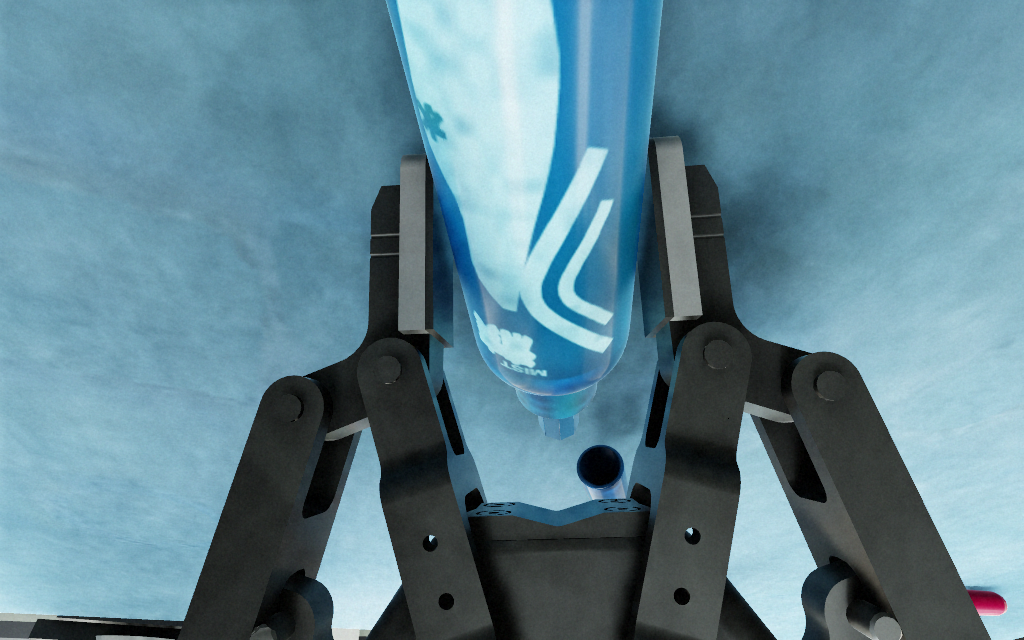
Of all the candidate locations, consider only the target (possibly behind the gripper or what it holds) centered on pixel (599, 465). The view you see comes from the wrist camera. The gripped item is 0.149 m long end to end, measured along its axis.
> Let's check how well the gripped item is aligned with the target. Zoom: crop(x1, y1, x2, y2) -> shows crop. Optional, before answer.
crop(490, 360, 670, 540)
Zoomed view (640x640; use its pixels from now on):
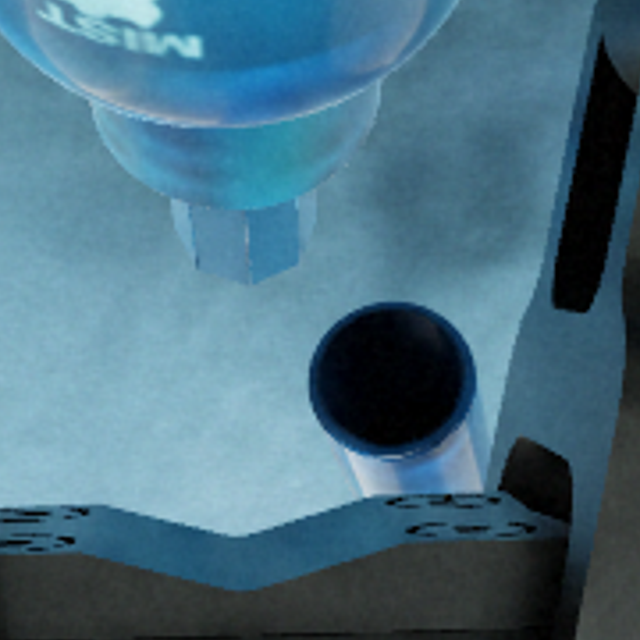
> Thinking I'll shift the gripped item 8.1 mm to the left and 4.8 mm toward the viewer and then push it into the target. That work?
No. That move goes the wrong way. Tilt the gripped item's rear end 9 degrees to the left and 3 degrees away from the viewer, pivoting on its leading end. Move the gripped item 8.1 mm to the right and 4.8 mm toward the viewer. Then slide it straight in.
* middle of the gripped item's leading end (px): (245,221)
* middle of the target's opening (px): (389,375)
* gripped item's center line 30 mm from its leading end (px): (231,47)
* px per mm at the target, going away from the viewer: 8.9
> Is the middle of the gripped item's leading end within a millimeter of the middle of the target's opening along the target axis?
no
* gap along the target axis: 30.9 mm
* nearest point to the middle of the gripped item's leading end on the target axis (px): (341,233)
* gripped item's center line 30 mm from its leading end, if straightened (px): (173,47)
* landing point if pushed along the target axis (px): (303,362)
